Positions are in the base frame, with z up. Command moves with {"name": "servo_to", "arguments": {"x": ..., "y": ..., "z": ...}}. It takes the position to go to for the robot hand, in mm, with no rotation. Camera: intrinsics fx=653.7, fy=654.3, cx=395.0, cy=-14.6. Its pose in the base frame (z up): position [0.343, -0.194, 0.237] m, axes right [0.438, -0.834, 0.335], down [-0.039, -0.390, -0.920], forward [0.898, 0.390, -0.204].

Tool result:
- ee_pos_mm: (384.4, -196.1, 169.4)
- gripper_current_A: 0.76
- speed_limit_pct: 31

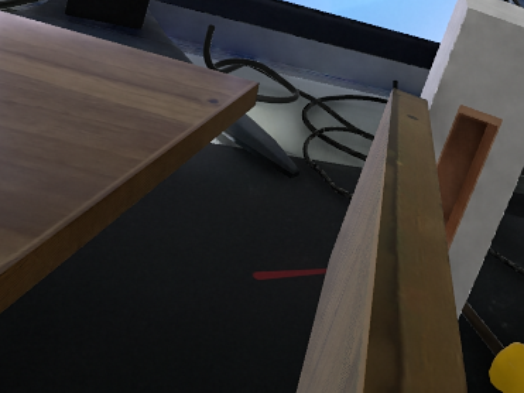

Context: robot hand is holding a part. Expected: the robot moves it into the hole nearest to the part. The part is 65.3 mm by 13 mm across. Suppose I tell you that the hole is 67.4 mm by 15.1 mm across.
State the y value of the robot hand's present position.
-196.1
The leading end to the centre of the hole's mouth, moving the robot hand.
{"name": "servo_to", "arguments": {"x": 407.7, "y": -215.7, "z": 164.4}}
